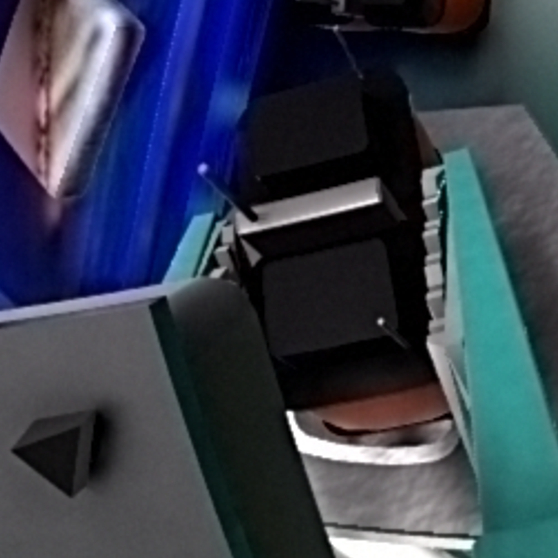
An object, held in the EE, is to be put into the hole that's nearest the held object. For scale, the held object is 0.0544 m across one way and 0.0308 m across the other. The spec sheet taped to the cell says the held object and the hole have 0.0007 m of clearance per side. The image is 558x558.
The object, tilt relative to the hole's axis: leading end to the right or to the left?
left

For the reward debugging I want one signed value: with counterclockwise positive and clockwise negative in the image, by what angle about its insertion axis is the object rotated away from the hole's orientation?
15°

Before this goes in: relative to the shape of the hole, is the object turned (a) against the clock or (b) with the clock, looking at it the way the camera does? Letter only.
a

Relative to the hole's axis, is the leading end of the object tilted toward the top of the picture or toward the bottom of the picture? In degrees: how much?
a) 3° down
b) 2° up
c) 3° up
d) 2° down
c

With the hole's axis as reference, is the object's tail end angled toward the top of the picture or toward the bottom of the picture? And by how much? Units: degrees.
3° down

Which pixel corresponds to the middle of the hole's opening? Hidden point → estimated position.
(384, 305)

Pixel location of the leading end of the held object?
(386, 286)

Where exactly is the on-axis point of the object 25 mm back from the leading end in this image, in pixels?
(343, 238)

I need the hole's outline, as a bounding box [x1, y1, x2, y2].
[293, 176, 473, 448]

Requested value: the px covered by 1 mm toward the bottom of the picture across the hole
4.8

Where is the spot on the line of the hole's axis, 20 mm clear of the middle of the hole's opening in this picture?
(348, 268)

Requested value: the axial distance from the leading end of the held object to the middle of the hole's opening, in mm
11.5

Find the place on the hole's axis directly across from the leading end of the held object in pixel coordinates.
(364, 285)

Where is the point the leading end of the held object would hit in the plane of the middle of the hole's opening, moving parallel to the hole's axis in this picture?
(405, 306)

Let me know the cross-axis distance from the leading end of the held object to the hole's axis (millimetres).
4.1
